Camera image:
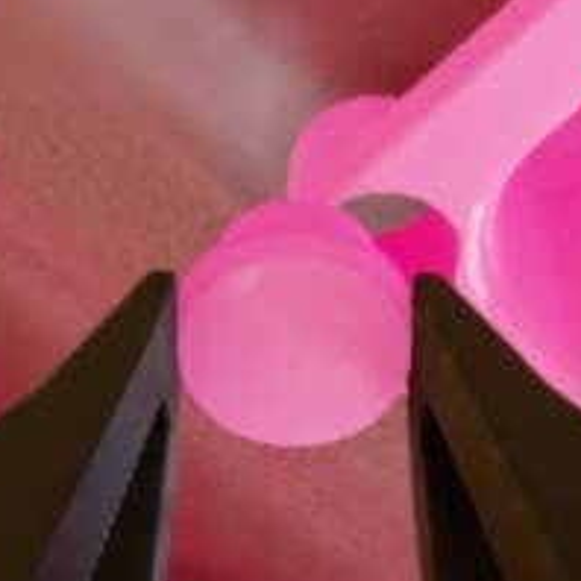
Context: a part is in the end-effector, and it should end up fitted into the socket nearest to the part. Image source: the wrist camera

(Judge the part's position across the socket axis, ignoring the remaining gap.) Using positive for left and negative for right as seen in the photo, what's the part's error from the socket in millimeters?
+11.7 mm
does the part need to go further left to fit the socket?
no
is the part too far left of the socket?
yes
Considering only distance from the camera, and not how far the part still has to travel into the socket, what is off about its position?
It is too close to the camera
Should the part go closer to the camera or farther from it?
Farther
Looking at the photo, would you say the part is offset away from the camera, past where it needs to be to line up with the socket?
No
